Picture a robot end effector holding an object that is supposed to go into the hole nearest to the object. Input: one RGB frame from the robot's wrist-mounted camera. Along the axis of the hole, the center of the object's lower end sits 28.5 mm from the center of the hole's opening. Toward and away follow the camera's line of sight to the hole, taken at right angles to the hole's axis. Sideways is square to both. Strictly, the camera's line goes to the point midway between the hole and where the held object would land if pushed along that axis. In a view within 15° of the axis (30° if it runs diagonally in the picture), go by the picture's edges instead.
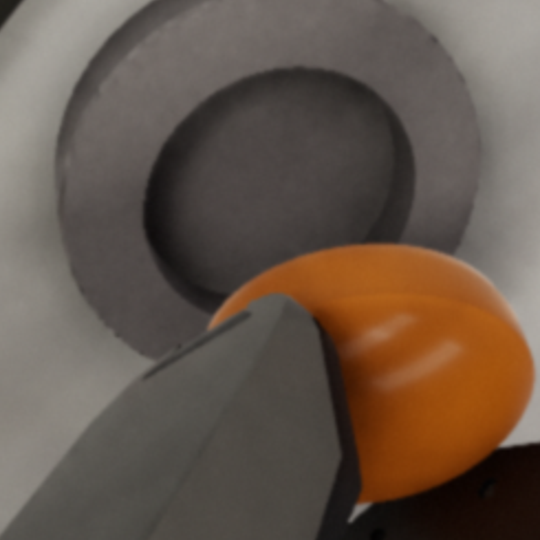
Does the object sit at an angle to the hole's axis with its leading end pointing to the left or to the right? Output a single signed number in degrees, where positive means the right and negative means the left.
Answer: 19

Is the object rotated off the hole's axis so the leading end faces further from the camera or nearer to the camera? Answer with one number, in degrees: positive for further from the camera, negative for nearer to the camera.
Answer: -6

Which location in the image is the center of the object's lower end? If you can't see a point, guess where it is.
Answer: x=357, y=355

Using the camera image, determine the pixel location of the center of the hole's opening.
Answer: x=285, y=204

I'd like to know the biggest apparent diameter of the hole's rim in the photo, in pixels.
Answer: 284 px

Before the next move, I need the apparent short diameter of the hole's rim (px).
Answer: 242 px

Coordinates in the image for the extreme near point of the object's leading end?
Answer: x=284, y=257

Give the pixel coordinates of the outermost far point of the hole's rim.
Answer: x=345, y=297

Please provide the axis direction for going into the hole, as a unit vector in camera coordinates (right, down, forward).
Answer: [-0.25, -0.34, 0.91]

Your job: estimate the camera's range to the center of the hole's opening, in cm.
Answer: 10.3 cm

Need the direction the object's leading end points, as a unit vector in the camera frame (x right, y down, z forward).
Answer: [-0.01, -0.57, 0.82]

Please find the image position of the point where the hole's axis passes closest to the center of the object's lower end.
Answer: x=377, y=338

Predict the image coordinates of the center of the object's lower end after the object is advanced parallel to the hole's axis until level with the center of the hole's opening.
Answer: x=270, y=217
